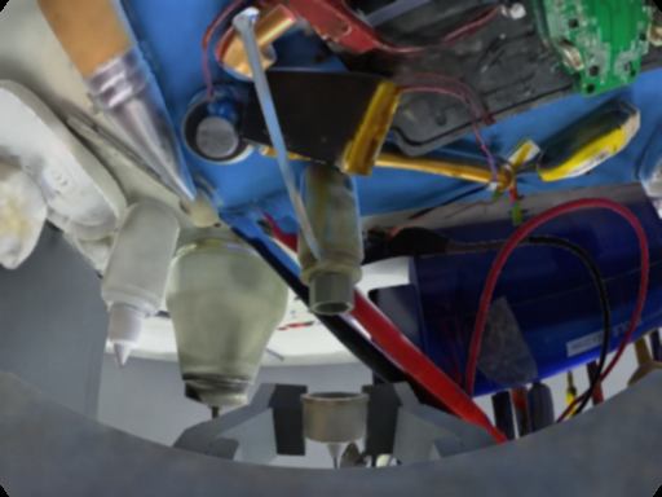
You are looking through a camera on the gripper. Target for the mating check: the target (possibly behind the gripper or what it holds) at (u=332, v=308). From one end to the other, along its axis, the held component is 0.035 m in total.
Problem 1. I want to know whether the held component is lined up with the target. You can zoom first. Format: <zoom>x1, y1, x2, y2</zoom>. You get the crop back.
<zoom>150, 237, 410, 497</zoom>
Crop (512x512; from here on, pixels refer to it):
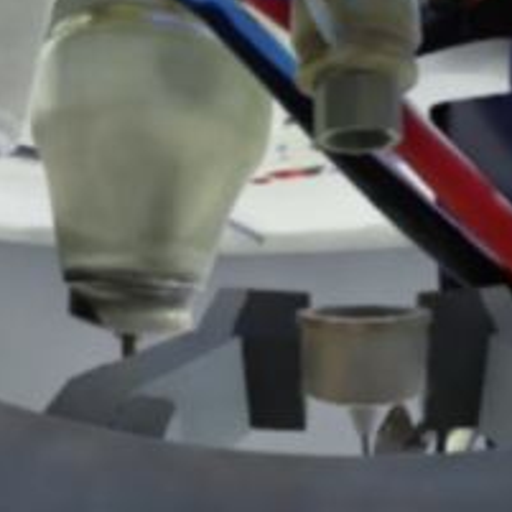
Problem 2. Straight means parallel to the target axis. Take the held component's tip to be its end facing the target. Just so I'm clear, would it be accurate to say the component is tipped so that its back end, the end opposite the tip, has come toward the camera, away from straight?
No
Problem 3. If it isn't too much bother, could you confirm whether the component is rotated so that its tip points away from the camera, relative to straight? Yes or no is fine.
No
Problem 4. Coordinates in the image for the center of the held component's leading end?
[363, 312]
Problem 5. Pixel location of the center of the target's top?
[359, 140]
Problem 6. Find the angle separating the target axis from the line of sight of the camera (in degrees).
72°
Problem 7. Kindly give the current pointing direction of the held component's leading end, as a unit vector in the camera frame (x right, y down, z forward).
[-0.01, -0.92, 0.39]
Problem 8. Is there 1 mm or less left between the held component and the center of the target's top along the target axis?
No
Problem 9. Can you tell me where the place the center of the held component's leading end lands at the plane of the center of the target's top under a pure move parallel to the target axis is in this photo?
[357, 144]
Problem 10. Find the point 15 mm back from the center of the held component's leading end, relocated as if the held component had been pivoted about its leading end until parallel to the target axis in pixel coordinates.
[367, 410]
